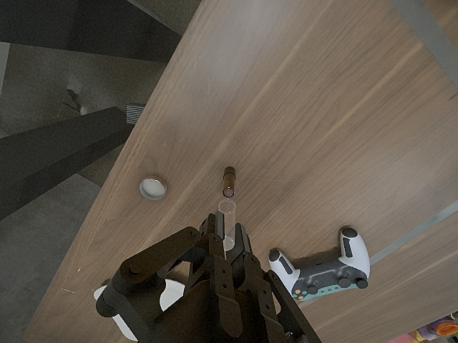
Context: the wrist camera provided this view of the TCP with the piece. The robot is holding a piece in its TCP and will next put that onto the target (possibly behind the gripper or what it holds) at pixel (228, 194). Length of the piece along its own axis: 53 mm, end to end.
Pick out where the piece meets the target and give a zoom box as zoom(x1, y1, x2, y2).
zoom(190, 160, 290, 260)
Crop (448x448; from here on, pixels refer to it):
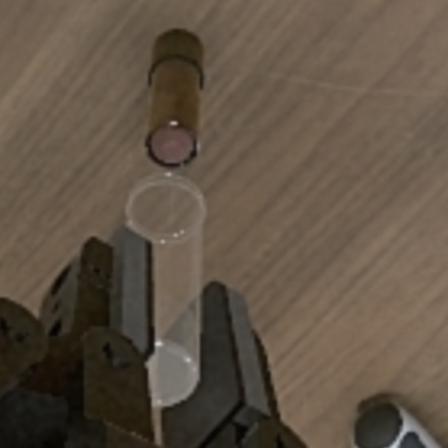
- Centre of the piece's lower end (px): (166, 205)
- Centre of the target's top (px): (171, 152)
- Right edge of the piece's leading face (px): (204, 208)
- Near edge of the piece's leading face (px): (168, 173)
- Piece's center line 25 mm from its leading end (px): (160, 275)
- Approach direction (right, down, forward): [0.03, -0.44, 0.90]
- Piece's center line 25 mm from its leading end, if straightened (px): (161, 275)
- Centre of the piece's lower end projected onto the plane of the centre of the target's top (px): (171, 130)
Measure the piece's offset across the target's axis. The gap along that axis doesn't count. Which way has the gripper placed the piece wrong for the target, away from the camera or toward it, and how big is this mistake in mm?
Toward the camera, 7.0 mm.
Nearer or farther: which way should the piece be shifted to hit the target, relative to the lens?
Farther
